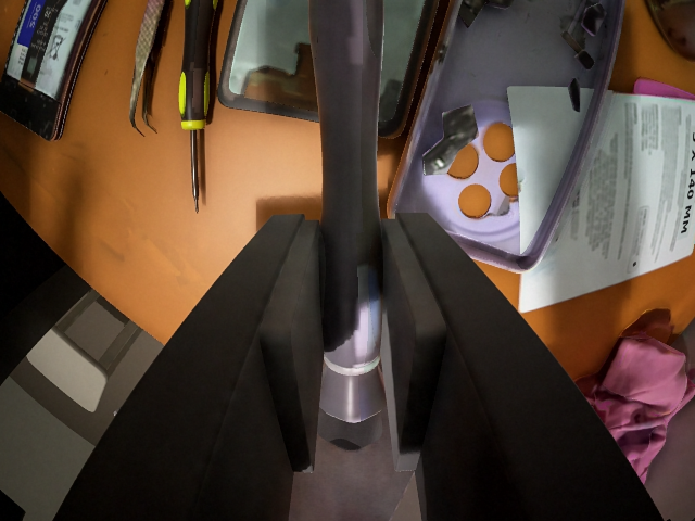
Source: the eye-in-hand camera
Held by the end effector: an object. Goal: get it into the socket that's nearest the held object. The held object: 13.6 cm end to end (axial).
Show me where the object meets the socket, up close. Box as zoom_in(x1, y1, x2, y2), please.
zoom_in(130, 100, 510, 480)
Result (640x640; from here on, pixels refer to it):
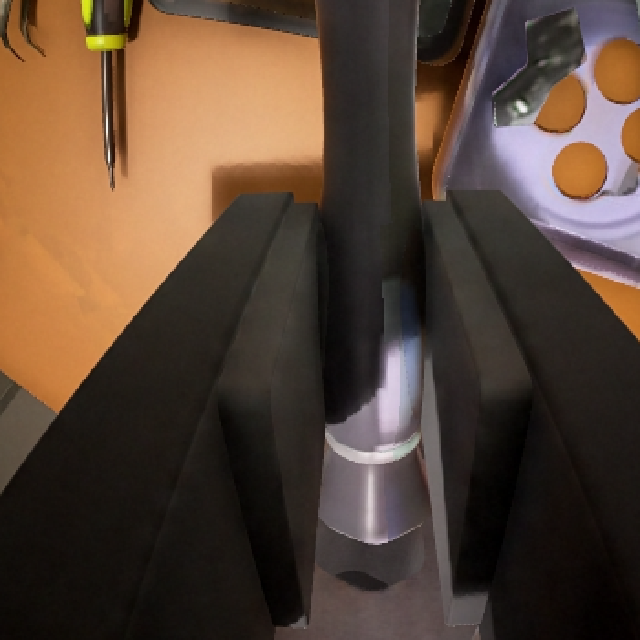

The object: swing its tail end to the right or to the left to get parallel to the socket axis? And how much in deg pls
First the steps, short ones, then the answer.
Leading end at (374, 503)
50 mm back along its center line: (369, 172)
If it were straight, that would be at (431, 181)
The difference has a component of 62.8 px to the left
At about 9.6 px/mm, that's 62.8 / 9.6 = 6.5 mm
Its tail end leans asin(6.5 / 50) = 7° that way, so its leading end points to the right
Answer: Right, 7°

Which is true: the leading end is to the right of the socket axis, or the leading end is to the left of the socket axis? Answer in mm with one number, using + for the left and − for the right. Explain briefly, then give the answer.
Leading end at (374, 503), socket at (369, 541)
Gap along the axis ≈ 11.0 mm
Pushed straight in, it lands at (366, 543)
Its miss has a component of 2.2 px to the left
Scale that way ≈ 6.04 px/mm
Offset = 2.2 / 6.04 = 0.4 mm
Answer: 0.4

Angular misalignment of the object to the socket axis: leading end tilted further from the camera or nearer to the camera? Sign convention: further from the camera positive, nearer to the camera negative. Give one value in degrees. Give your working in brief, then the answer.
If it were straight, the object would be seen about 39° from end-on
It's seen about 41° from end-on
Its tail end leans 41 - 39 = 2° further from the camera, so its leading end points nearer to the camera
Answer: -2
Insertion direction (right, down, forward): [-0.11, 0.89, 0.45]
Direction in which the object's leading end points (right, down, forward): [0.02, 0.91, 0.41]
